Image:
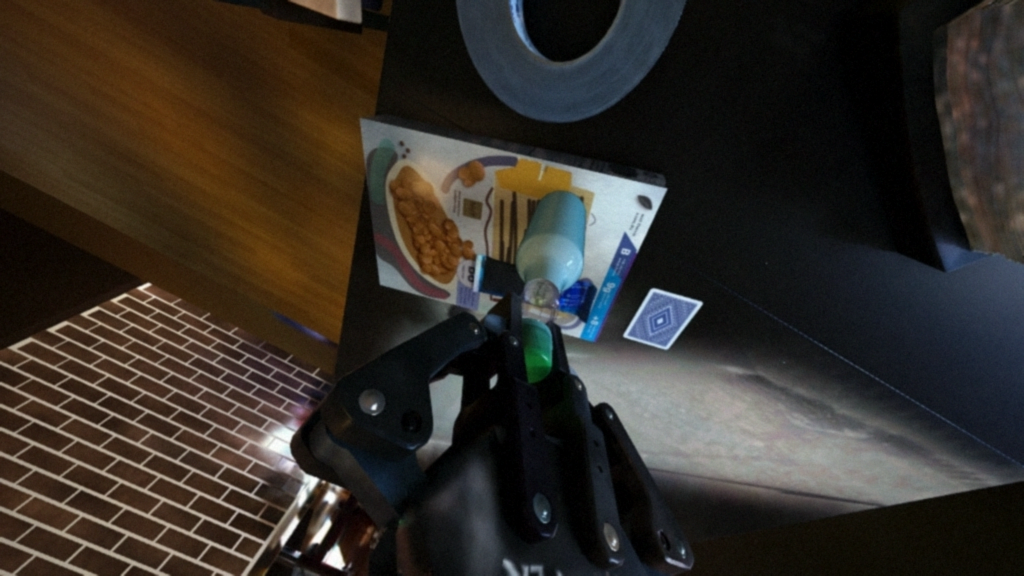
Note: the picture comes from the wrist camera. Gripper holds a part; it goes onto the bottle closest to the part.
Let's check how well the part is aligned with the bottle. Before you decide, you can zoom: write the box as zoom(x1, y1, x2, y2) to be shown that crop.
zoom(490, 280, 590, 380)
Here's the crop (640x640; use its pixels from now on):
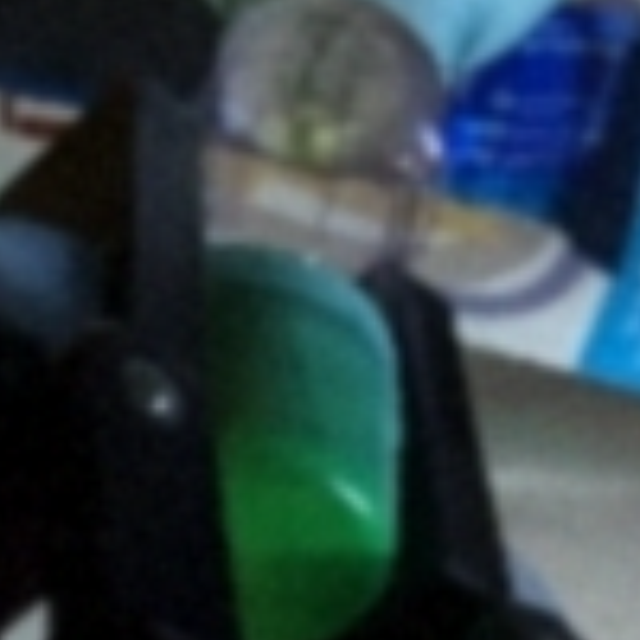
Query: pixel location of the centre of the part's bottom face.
[234, 358]
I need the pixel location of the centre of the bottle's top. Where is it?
[274, 312]
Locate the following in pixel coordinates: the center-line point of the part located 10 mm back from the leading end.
[229, 453]
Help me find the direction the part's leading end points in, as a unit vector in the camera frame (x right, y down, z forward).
[0.08, -0.59, 0.80]
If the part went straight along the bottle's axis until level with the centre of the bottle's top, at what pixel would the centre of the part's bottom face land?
[248, 306]
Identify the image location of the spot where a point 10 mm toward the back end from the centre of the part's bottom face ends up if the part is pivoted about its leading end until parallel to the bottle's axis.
[209, 450]
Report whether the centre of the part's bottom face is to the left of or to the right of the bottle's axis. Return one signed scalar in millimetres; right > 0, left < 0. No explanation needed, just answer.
-2.3
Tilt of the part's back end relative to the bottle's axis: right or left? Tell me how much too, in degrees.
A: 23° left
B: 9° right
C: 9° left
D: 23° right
B
